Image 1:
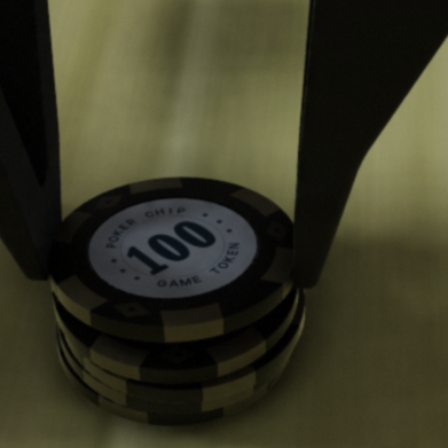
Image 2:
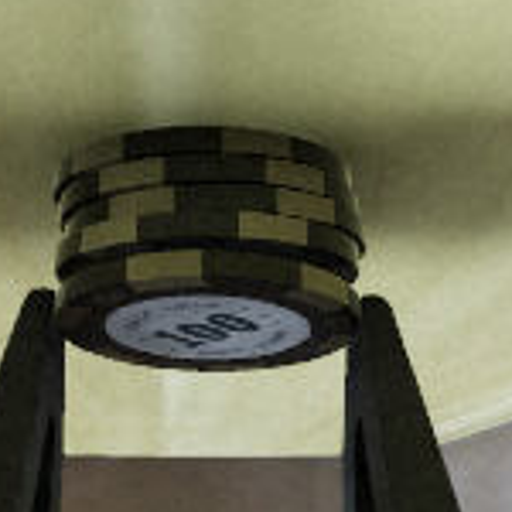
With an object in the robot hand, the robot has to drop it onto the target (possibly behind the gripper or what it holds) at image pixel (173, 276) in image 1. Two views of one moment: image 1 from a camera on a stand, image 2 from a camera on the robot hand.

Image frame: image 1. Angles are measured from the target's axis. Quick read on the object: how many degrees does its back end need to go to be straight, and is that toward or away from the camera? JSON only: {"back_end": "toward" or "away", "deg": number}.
{"back_end": "toward", "deg": 7}
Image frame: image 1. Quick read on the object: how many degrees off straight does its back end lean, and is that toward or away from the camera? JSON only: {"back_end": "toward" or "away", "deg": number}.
{"back_end": "away", "deg": 7}
